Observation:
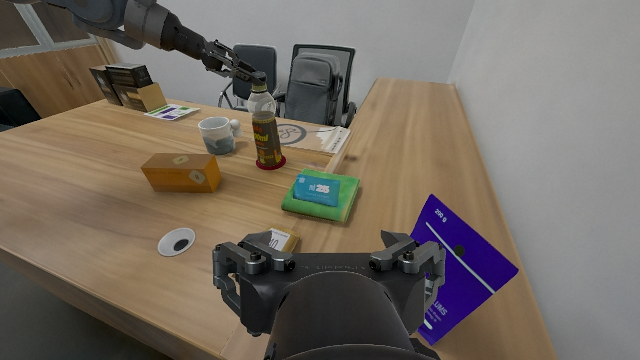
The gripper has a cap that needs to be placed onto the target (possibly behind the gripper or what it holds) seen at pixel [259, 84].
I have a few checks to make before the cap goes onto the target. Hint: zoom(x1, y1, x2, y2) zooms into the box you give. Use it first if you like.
zoom(210, 30, 310, 130)
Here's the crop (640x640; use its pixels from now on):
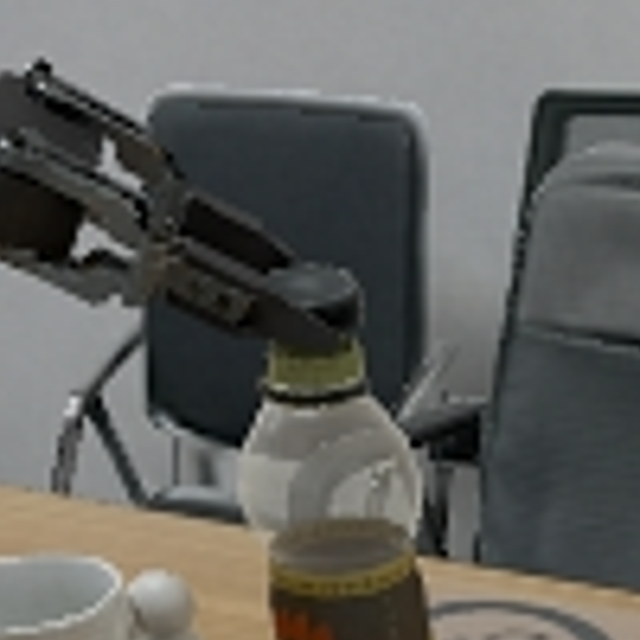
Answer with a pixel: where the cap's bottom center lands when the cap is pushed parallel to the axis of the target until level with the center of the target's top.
[313, 346]
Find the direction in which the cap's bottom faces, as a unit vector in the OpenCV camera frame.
[-0.04, 0.69, 0.72]
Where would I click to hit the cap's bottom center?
[309, 319]
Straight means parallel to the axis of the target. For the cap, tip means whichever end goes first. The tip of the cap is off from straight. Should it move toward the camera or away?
toward
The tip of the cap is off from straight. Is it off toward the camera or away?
away
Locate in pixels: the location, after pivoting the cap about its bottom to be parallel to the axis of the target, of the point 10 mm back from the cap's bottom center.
[305, 290]
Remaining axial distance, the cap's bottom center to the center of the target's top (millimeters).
10.1 mm
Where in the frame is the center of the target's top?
[313, 346]
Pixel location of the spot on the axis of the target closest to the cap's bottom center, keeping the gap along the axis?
[309, 318]
